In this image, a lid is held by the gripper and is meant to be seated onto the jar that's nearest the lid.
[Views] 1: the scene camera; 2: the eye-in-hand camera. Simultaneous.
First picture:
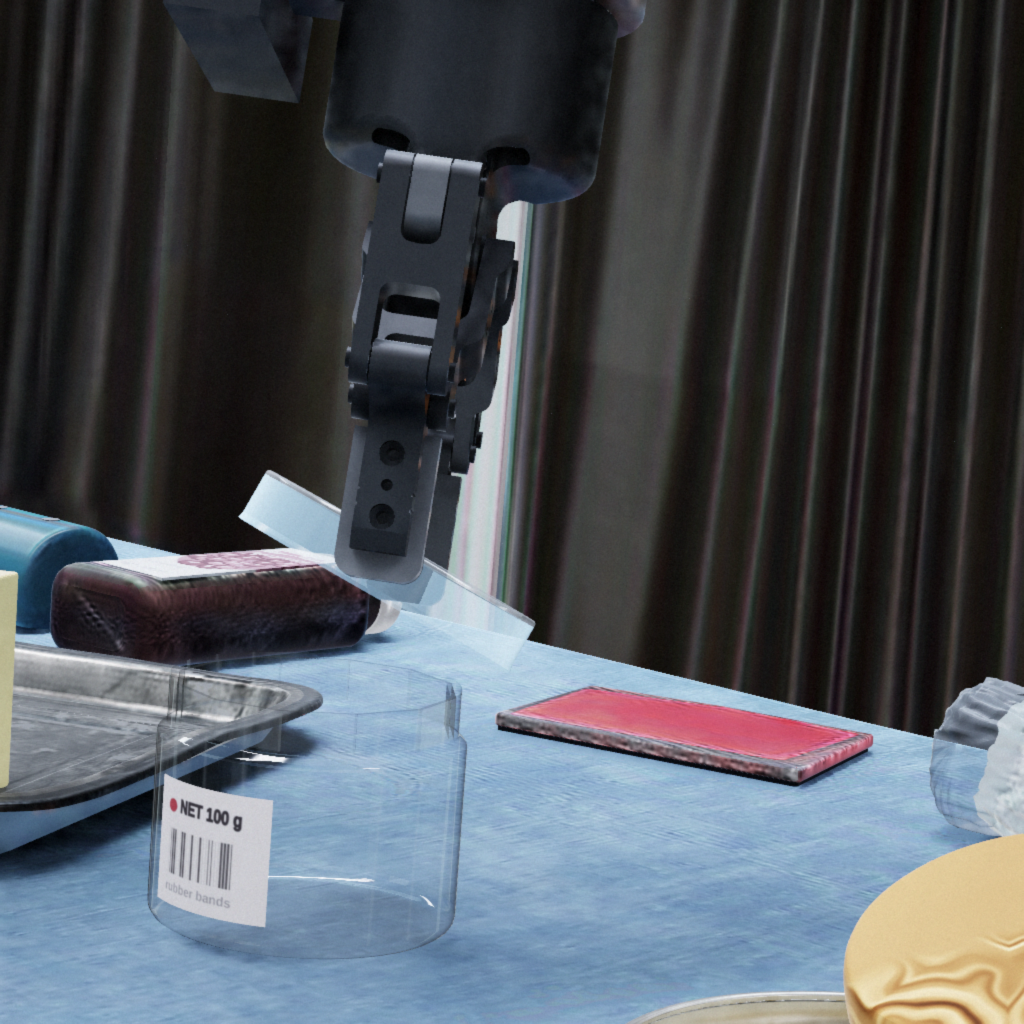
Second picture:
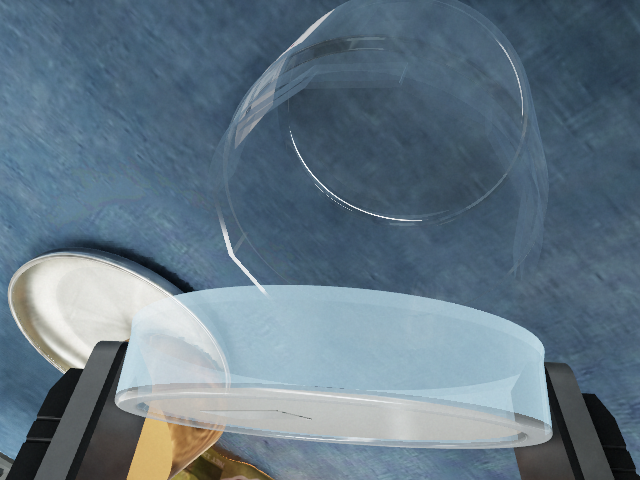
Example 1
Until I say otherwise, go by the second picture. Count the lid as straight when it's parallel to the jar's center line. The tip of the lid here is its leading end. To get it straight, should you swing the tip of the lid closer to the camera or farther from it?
farther

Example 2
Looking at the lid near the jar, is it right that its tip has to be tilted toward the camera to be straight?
No

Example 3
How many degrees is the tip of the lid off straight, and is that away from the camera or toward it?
24°, toward the camera

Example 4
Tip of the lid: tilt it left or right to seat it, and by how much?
Right by 14°

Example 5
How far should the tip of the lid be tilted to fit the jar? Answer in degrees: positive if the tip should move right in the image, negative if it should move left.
+14°

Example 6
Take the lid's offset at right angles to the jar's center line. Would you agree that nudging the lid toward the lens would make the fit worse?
No
